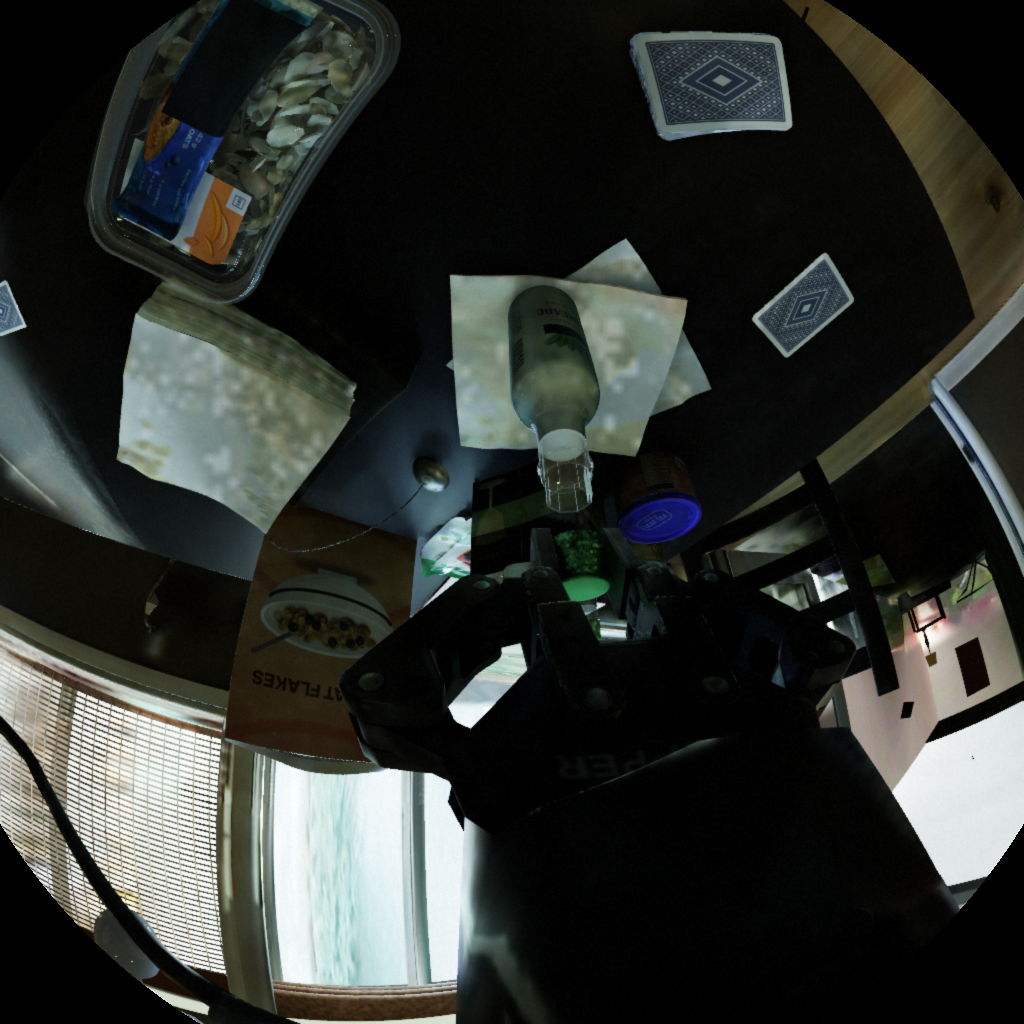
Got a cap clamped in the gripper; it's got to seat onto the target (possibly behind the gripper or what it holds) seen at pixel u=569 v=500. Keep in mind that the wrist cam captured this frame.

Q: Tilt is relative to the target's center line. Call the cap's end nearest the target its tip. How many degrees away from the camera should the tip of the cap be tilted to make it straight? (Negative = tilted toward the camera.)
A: -2°
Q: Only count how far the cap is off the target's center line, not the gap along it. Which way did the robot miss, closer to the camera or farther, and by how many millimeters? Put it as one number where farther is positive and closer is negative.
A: +3 mm
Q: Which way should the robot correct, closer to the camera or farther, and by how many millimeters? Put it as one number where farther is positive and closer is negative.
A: -3 mm
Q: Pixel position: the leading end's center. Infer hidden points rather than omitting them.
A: [575, 546]
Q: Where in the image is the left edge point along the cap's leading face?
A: [545, 550]
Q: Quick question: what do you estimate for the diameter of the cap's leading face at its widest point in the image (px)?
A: 61 px
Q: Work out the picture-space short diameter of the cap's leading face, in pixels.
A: 31 px
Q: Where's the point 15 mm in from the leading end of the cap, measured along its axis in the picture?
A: [580, 578]
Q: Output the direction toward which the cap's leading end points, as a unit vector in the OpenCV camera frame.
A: [-0.04, -0.81, 0.58]
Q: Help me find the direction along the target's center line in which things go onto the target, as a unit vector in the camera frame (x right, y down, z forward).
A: [-0.02, -0.83, 0.55]
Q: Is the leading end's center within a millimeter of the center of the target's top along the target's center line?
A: no
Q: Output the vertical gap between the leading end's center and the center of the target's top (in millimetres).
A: 21 mm
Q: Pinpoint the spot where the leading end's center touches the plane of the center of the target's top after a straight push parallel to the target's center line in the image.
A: [570, 504]
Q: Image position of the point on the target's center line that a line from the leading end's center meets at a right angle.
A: [574, 542]
